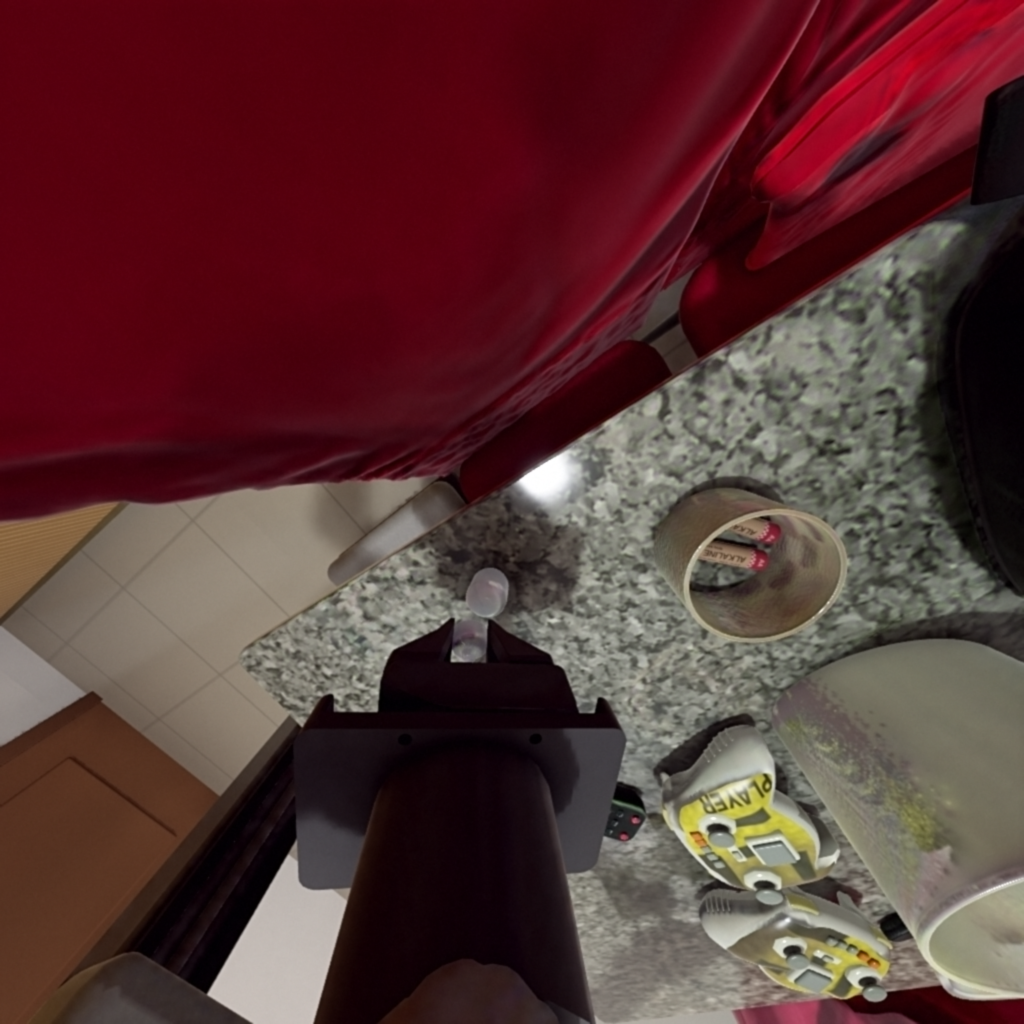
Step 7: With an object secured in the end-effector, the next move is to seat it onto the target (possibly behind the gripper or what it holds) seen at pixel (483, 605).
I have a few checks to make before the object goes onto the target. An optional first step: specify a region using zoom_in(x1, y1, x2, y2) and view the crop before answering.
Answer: zoom_in(430, 560, 550, 680)
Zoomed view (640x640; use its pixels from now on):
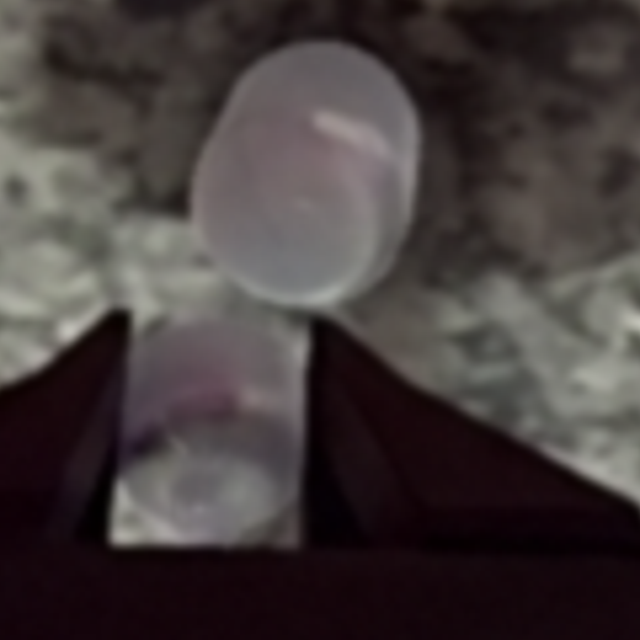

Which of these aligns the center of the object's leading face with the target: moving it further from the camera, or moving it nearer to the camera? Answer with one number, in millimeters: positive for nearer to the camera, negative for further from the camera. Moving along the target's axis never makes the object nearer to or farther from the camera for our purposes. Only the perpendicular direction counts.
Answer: 12.7

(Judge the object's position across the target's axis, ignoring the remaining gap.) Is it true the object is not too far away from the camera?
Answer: No

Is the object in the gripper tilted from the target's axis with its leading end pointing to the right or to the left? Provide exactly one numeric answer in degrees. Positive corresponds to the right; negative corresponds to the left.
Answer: -12

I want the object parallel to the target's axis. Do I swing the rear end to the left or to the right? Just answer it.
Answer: Left

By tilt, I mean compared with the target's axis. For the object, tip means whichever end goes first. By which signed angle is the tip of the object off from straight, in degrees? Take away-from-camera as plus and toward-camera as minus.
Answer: -4°

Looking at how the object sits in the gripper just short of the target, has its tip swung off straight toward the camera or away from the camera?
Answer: Its tip has swung 4° toward the camera.

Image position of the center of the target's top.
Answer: x=287, y=244

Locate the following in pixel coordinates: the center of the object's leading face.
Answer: x=215, y=385

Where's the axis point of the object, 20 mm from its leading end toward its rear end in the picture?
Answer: x=208, y=522

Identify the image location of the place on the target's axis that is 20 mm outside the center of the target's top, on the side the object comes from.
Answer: x=257, y=344

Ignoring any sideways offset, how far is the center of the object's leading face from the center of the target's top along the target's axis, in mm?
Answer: 13.8 mm

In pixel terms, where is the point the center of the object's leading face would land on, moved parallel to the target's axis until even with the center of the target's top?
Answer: x=238, y=315
